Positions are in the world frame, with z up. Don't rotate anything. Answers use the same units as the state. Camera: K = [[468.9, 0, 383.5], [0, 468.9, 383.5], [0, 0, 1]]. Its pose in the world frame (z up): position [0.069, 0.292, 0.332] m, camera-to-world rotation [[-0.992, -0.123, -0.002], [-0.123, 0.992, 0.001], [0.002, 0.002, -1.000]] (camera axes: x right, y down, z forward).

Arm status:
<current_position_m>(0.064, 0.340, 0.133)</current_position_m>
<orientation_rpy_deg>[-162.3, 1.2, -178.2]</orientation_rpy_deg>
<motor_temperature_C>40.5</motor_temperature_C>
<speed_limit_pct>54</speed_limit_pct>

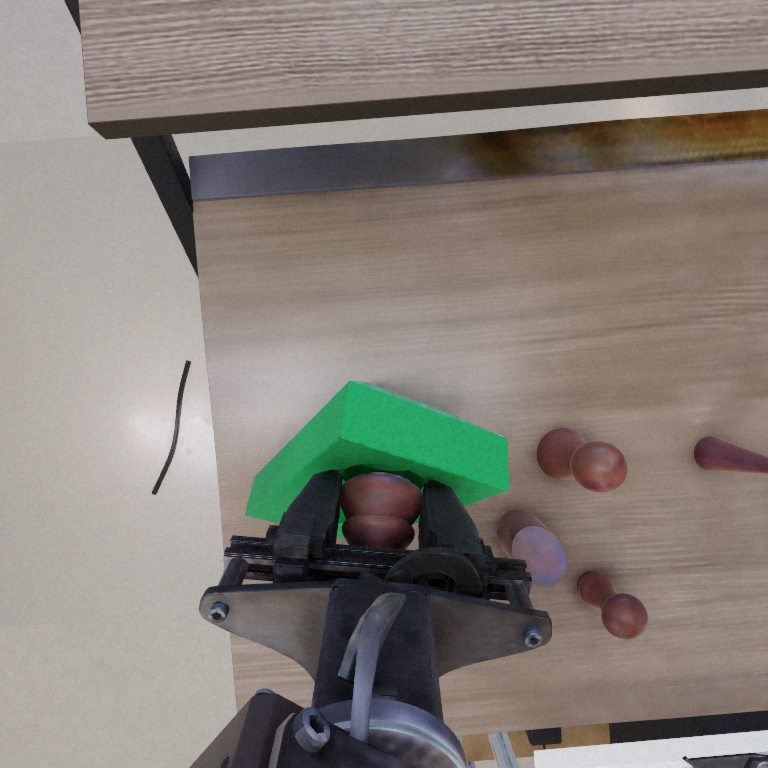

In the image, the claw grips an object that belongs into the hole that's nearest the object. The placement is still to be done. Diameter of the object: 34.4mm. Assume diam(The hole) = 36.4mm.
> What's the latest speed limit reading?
54%

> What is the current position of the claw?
(0.064, 0.340, 0.133)
